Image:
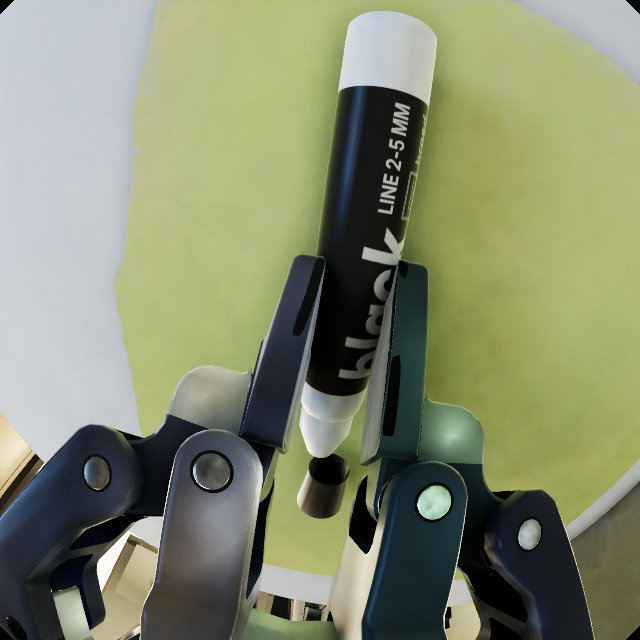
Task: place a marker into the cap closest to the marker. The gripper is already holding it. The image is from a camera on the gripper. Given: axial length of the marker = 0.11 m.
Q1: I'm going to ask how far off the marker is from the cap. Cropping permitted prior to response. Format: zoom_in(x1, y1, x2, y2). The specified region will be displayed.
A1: zoom_in(160, 340, 450, 630)
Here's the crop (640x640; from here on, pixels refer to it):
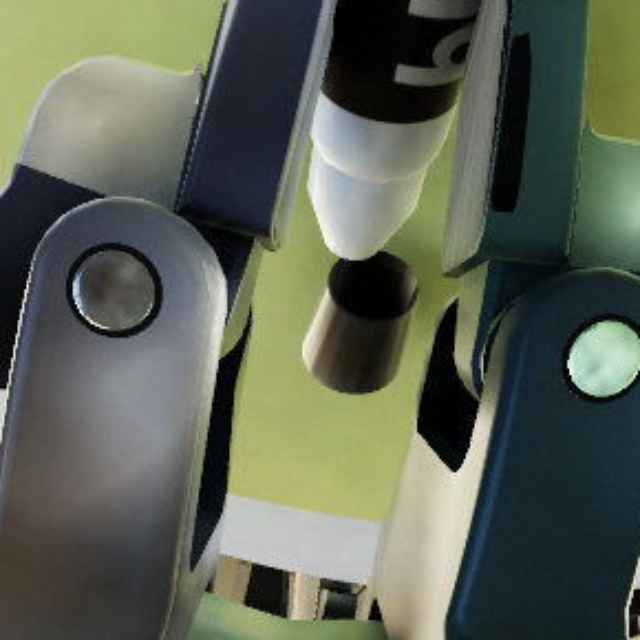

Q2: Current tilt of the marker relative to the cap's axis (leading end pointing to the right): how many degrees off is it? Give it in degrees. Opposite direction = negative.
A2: 1.1

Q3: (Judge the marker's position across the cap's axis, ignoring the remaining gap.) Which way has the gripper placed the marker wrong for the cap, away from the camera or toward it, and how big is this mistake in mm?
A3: Toward the camera, 6 mm.

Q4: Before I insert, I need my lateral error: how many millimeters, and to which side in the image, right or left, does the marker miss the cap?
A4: 5 mm, left
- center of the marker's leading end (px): (352,238)
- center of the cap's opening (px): (373,284)
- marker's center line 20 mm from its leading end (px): (375,131)
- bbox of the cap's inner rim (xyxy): [329, 250, 417, 321]
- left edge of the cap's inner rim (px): (330,273)
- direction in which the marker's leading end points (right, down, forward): [-0.14, 0.90, 0.42]
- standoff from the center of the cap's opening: 18 mm
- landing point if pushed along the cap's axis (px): (335,306)
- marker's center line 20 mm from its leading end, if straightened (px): (377,134)
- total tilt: 1.5°
